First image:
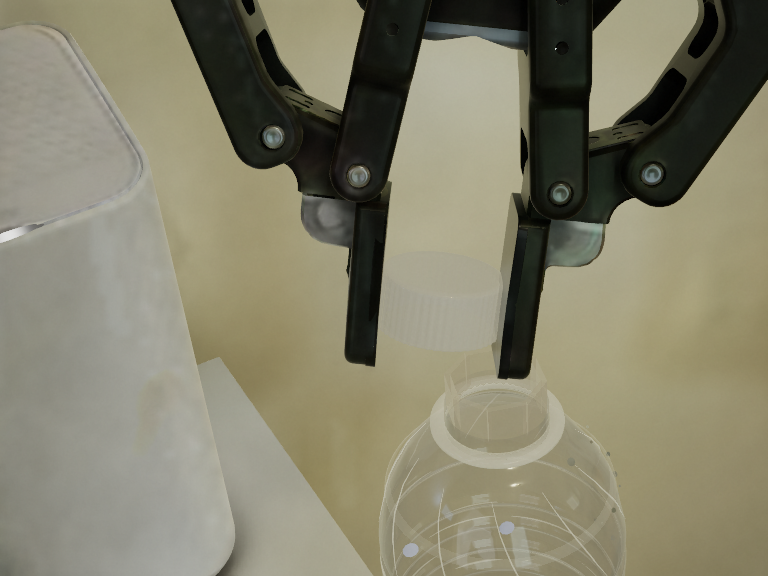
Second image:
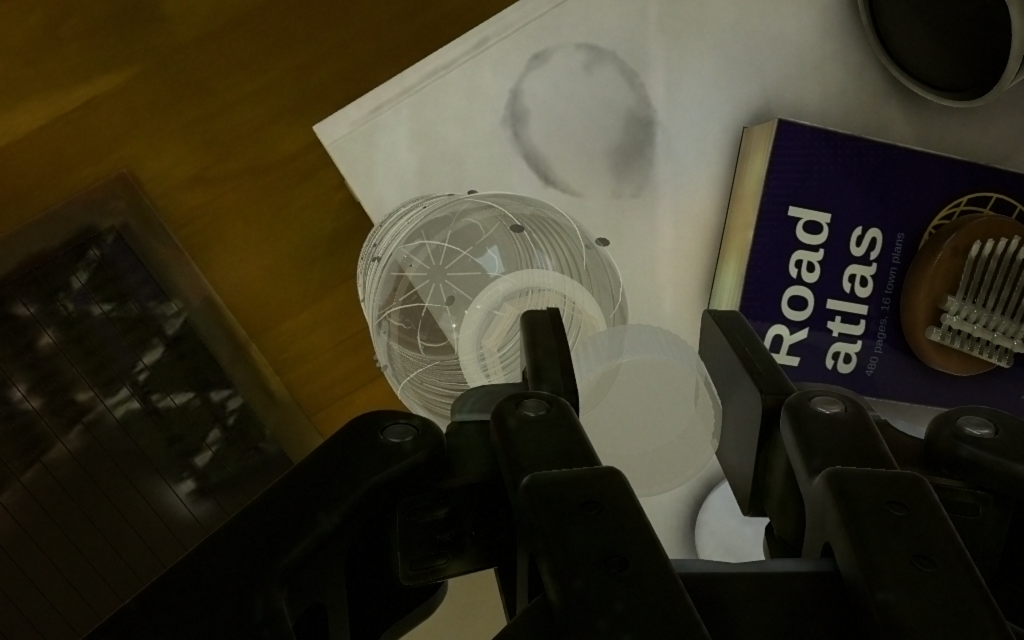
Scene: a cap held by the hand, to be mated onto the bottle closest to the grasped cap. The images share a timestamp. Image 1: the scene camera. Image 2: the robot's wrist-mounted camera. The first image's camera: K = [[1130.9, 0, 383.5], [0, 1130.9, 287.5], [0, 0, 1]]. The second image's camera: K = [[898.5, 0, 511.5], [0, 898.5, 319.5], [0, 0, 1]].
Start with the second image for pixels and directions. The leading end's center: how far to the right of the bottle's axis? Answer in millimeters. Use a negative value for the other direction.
13
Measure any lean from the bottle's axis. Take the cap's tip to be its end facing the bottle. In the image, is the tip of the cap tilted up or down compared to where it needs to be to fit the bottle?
up
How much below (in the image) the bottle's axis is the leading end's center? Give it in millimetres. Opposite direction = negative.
6
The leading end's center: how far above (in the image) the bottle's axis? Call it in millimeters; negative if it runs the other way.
-6
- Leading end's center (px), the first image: (437, 325)
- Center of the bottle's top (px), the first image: (495, 377)
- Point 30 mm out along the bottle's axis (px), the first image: (491, 271)
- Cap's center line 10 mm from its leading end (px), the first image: (442, 285)
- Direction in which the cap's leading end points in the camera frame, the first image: [-0.10, 0.93, 0.37]
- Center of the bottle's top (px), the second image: (549, 356)
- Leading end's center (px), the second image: (630, 394)
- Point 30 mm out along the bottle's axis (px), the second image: (593, 388)
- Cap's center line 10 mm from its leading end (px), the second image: (639, 420)
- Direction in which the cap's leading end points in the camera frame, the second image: [-0.02, -0.38, 0.92]
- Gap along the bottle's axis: 11 mm
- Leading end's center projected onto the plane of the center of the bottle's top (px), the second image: (612, 382)
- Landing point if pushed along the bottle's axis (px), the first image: (439, 363)
